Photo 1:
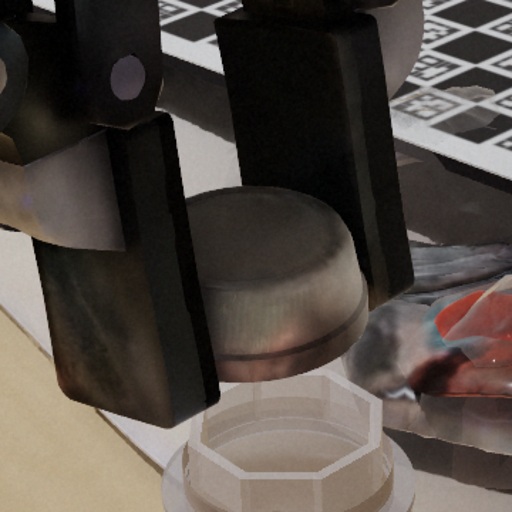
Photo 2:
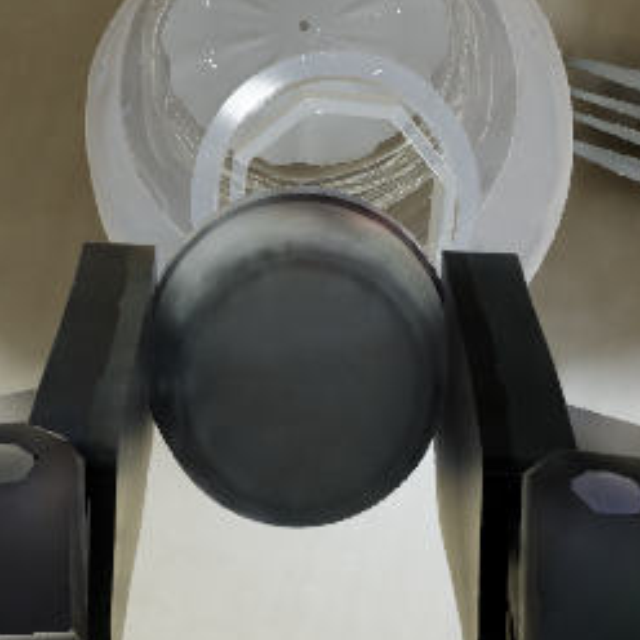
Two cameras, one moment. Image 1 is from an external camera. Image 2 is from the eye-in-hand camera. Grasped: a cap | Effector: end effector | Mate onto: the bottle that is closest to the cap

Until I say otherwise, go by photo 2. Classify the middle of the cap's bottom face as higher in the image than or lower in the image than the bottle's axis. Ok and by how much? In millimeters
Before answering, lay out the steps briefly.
Leading end at (297, 342), bottle at (340, 214)
Gap along the axis ≈ 8.7 mm
Pushed straight on, it lands at (295, 315)
Its miss has a component of 101.1 px down in the image
Scale that way ≈ 9.96 px/mm
Offset = 101.1 / 9.96 = 10.2 mm
=> lower, 10.2 mm
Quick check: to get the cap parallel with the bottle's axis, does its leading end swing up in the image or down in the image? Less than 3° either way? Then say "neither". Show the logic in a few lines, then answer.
Leading end at (297, 342)
10 mm back along its center line: (300, 379)
If it were straight, that would be at (299, 377)
The difference has a component of 2.6 px down in the image
At about 11.41 px/mm, that's 2.6 / 11.41 = 0.2 mm
Its rear end leans asin(0.2 / 10) = 1° that way, so its leading end points up in the image
=> neither
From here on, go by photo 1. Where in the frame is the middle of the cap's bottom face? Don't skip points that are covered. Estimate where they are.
(248, 315)
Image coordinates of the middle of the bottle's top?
(286, 421)
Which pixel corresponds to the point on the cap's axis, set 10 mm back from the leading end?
(244, 245)
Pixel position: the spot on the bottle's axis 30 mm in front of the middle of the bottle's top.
(279, 206)
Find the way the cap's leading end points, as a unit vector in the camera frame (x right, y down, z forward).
[0.06, 0.87, 0.50]
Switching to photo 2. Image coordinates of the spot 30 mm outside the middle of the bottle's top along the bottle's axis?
(359, 297)
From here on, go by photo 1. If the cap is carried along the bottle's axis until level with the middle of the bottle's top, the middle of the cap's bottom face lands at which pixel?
(250, 375)
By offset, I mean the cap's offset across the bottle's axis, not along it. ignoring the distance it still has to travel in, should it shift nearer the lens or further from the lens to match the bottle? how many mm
nearer the lens, 10.3 mm
